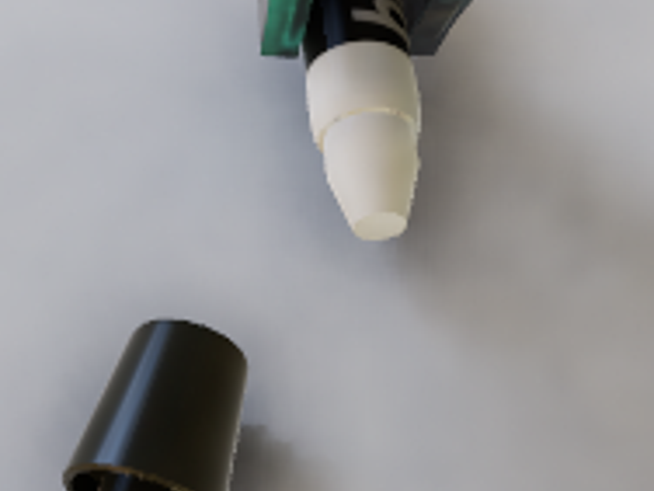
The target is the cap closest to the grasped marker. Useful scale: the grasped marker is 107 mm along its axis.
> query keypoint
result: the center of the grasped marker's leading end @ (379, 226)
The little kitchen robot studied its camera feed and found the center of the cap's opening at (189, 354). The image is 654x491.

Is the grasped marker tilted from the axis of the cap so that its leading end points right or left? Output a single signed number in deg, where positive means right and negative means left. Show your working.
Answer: Leading end at (379, 226)
30 mm back along its center line: (359, 70)
If it were straight, that would be at (400, 94)
The difference has a component of 46.6 px left
At about 5.89 px/mm, that's 46.6 / 5.89 = 7.9 mm
Its back end leans asin(7.9 / 30) = 15° that way, so its leading end points right
Answer: 15
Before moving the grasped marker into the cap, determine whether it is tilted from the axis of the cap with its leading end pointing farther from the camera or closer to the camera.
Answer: farther
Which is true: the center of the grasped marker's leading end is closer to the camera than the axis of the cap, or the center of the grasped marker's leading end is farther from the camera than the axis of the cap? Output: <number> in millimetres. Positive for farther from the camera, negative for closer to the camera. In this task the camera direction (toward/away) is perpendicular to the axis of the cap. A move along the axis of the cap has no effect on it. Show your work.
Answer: Leading end at (379, 226), cap at (189, 354)
Gap along the axis ≈ 28.0 mm
Pushed straight in, it lands at (350, 388)
Its miss has a component of 5.5 px closer to the camera
Scale that way ≈ 3.9 px/mm
Offset = 5.5 / 3.9 = 1.4 mm
Answer: -1.4
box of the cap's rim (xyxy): [136, 321, 243, 384]
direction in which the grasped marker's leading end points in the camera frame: [0.00, 0.81, -0.58]
